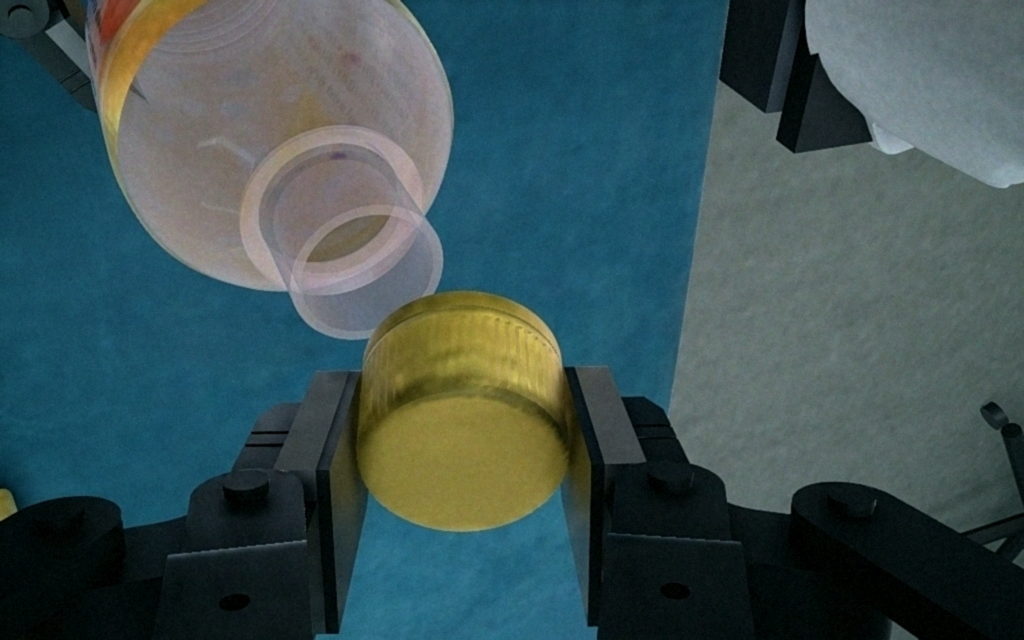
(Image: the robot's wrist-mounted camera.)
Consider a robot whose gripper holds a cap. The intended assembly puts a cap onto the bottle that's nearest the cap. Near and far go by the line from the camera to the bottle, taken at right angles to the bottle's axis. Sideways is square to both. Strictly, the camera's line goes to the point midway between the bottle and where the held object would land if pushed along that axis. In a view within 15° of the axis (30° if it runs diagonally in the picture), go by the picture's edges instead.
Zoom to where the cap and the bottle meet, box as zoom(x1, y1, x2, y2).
zoom(240, 140, 650, 550)
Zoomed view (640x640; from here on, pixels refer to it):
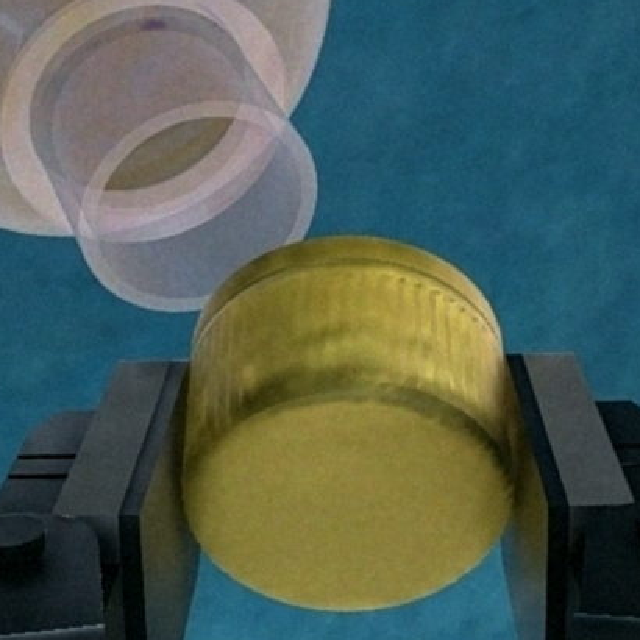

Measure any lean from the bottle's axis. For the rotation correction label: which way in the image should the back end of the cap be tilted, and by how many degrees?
Right, 19.4°

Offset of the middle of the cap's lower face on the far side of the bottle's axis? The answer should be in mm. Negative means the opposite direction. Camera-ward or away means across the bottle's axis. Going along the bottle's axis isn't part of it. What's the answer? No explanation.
11.0
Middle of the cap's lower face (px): (347, 359)
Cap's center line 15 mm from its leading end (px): (348, 467)
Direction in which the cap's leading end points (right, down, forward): [-0.04, -0.62, 0.78]
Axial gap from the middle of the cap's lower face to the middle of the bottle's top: 18.2 mm
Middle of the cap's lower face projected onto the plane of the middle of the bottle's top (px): (287, 257)
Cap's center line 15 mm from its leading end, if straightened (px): (405, 456)
